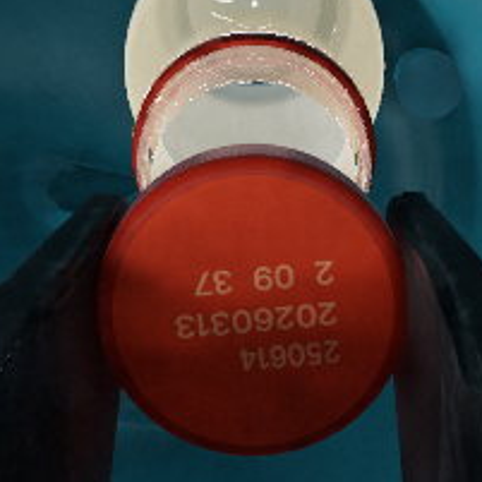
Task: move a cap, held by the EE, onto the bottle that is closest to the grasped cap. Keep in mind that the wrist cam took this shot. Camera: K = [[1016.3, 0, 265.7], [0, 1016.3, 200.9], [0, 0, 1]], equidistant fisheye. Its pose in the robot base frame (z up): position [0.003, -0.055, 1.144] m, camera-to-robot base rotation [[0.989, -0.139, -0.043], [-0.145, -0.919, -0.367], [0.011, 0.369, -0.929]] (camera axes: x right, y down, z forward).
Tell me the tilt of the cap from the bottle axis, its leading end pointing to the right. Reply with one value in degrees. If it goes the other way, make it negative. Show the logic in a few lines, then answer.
Leading end at (253, 291)
10 mm back along its center line: (253, 311)
If it were straight, that would be at (252, 327)
The difference has a component of 0.3 px to the right
At about 8.01 px/mm, that's 0.3 / 8.01 = 0.0 mm
Its tail end leans asin(0.0 / 10) = 0° that way
So: 0
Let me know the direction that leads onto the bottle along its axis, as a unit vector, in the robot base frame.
[0.00, 0.00, -1.00]
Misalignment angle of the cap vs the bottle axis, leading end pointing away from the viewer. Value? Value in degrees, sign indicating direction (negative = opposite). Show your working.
If it were straight, the cap would be seen about 27° from end-on
It's seen about 15° from end-on
Its tail end leans 27 - 15 = 12° toward the viewer, so its leading end points away from the viewer
So: 12
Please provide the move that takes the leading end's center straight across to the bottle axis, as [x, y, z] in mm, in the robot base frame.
[1.0, 6.0, 0.0]
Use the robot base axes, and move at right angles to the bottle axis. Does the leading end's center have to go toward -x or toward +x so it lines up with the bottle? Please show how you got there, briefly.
Move to the right ≈ 0.1 mm, along [0.99, -0.15, 0.00]
Move away from the viewer ≈ -6.0 mm, along [-0.15, -0.99, 0.00]
x: 0.1 × 0.99 + -6.0 × -0.15 = 1.0 mm
So: +x
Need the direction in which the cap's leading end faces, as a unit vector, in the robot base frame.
[-0.04, -0.21, -0.98]
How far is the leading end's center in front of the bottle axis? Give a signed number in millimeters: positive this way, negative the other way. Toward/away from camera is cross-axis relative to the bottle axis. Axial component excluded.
-6.0
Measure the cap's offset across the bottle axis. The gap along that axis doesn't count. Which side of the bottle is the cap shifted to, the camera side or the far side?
The far side, 6.0 mm.
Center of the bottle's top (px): (253, 180)
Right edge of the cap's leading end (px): (400, 290)
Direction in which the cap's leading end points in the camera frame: [-0.02, -0.17, 0.99]
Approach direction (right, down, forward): [-0.01, -0.37, 0.93]
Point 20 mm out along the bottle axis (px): (253, 231)
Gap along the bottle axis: 26.0 mm
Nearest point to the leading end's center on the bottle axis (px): (253, 250)
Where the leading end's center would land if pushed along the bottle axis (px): (253, 216)
